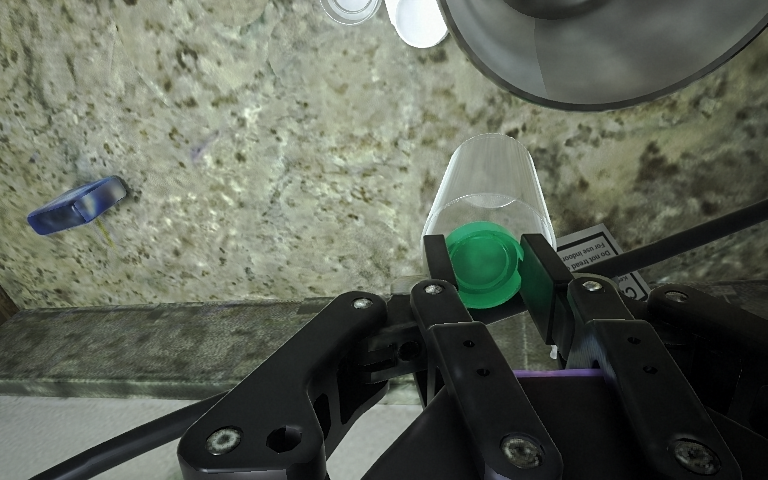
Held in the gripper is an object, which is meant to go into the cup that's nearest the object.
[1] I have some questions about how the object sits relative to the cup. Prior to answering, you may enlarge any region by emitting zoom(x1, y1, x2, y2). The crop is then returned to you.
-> zoom(360, 90, 630, 360)
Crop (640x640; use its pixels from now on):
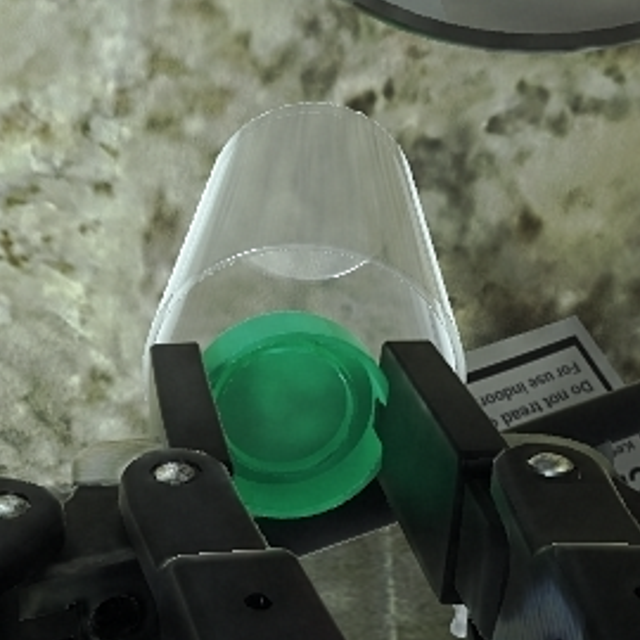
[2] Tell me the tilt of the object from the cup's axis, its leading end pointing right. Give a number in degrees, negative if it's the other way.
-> -11
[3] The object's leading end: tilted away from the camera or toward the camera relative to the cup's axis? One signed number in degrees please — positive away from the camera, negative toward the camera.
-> 10
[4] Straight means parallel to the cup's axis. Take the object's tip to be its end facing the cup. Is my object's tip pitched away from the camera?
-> Yes.
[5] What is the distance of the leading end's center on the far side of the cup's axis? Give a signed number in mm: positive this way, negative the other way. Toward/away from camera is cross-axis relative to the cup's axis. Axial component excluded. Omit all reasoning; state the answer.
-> -7.5
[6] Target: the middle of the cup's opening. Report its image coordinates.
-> (298, 384)
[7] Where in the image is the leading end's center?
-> (281, 401)
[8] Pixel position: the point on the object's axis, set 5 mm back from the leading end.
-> (286, 416)
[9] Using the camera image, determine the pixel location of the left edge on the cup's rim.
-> (149, 374)
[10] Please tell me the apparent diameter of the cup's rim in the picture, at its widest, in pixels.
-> 305 px
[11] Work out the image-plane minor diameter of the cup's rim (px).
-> 249 px
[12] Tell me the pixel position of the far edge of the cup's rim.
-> (291, 501)
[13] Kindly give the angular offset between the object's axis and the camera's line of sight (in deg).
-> 27°
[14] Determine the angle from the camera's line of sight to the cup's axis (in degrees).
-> 34°
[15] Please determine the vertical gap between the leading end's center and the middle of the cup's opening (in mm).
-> 16.3 mm
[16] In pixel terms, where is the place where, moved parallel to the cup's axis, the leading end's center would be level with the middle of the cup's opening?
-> (285, 345)
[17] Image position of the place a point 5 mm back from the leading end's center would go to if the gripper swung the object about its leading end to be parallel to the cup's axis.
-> (279, 420)
